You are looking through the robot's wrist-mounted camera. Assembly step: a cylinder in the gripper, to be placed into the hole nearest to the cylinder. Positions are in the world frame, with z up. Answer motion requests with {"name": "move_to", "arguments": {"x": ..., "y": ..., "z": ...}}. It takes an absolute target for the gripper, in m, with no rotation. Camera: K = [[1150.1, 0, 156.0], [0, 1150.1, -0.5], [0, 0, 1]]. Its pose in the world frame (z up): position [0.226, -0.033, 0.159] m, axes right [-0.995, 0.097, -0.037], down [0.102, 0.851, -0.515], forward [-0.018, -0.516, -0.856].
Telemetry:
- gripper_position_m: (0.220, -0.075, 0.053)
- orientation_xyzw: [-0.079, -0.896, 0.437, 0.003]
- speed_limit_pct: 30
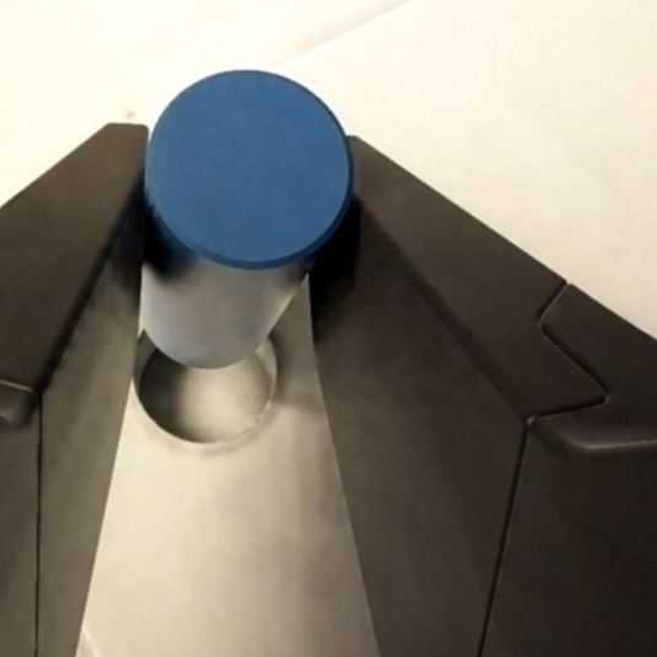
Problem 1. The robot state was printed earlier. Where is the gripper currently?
(0.220, -0.075, 0.053)

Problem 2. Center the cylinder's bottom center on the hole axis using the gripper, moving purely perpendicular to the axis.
{"name": "move_to", "arguments": {"x": 0.221, "y": -0.069, "z": 0.053}}
